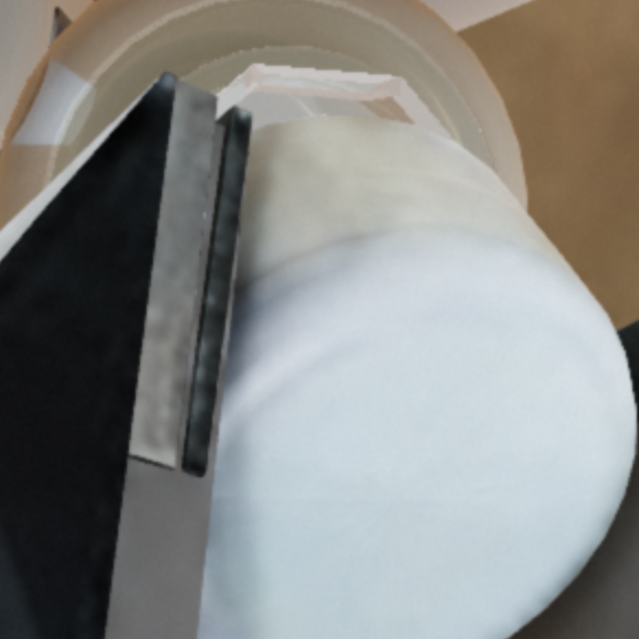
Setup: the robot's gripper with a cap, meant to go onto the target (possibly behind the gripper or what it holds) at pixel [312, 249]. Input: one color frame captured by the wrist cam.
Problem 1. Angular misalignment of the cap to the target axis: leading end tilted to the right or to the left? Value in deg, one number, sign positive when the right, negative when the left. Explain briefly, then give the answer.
Leading end at (306, 336)
10 mm back along its center line: (352, 421)
If it were straight, that would be at (318, 354)
The difference has a component of 35.9 px to the right
At about 16.54 px/mm, that's 35.9 / 16.54 = 2.2 mm
Its back end leans asin(2.2 / 10) = 13° that way, so its leading end points to the left
Answer: -13

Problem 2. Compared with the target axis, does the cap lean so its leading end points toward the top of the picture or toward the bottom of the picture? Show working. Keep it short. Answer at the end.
Leading end at (306, 336)
10 mm back along its center line: (352, 421)
If it were straight, that would be at (318, 354)
The difference has a component of 69.4 px toward the bottom of the picture
At about 16.49 px/mm, that's 69.4 / 16.49 = 4.2 mm
Its back end leans asin(4.2 / 10) = 25° that way, so its leading end points toward the top of the picture
Answer: Up

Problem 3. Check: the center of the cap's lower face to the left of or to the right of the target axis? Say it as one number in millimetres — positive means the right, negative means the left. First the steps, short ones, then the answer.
Leading end at (306, 336), target at (312, 249)
Gap along the axis ≈ 8.3 mm
Pushed straight on, it lands at (297, 323)
Its miss has a component of 14.4 px to the left
Scale that way ≈ 14.2 px/mm
Offset = 14.4 / 14.2 = 1.0 mm
Answer: -1.0

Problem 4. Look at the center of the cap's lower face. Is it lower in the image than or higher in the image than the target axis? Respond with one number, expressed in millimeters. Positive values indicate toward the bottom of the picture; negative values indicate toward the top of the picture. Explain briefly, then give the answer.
Leading end at (306, 336), target at (312, 249)
Gap along the axis ≈ 8.3 mm
Pushed straight on, it lands at (297, 323)
Its miss has a component of 74.3 px toward the bottom of the picture
Scale that way ≈ 14.19 px/mm
Offset = 74.3 / 14.19 = 5.2 mm
Answer: 5.2

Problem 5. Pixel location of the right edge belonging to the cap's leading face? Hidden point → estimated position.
(536, 307)

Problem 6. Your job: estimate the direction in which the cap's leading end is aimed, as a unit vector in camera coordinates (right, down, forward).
[-0.27, -0.47, 0.84]

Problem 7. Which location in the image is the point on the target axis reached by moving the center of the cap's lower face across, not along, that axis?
(321, 256)
